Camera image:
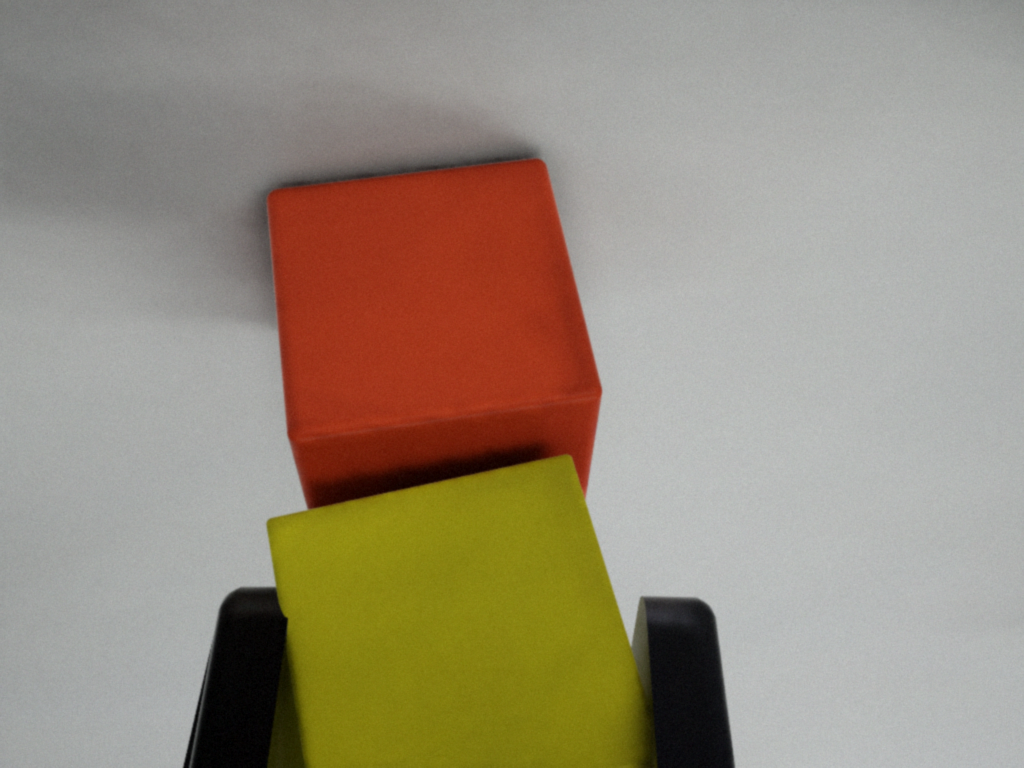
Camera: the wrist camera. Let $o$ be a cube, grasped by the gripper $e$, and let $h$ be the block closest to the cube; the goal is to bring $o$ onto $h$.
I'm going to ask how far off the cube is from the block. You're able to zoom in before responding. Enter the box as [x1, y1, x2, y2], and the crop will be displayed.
[180, 178, 770, 768]
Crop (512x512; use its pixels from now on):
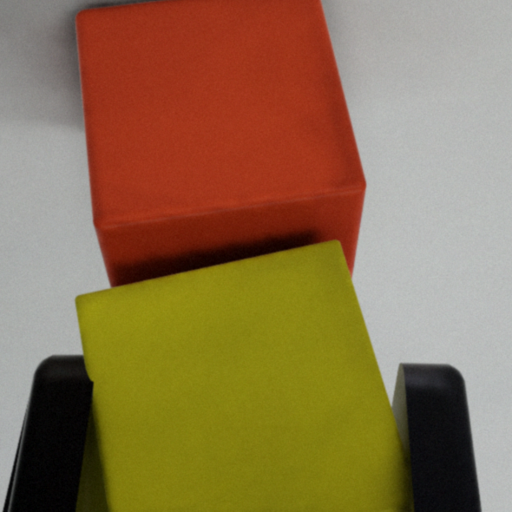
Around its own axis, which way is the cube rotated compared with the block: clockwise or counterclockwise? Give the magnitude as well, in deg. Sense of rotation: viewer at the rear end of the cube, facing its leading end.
0°
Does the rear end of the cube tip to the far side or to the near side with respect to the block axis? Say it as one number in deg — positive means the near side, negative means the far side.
0
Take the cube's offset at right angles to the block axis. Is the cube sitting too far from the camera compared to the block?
Yes
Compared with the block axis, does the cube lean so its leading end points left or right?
left
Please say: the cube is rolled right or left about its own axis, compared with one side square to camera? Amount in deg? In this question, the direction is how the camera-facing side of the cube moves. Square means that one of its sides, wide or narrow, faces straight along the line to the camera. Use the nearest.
right, 3°
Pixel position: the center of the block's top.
[236, 270]
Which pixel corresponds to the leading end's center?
[214, 321]
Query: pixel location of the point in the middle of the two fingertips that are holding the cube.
[251, 397]
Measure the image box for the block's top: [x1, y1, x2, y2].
[92, 186, 370, 341]
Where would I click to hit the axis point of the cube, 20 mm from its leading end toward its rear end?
[252, 484]
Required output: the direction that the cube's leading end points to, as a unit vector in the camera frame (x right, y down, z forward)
[-0.24, -0.83, 0.50]
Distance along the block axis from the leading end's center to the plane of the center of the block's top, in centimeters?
0.36 cm
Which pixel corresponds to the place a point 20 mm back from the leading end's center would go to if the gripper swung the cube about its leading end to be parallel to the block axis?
[242, 486]
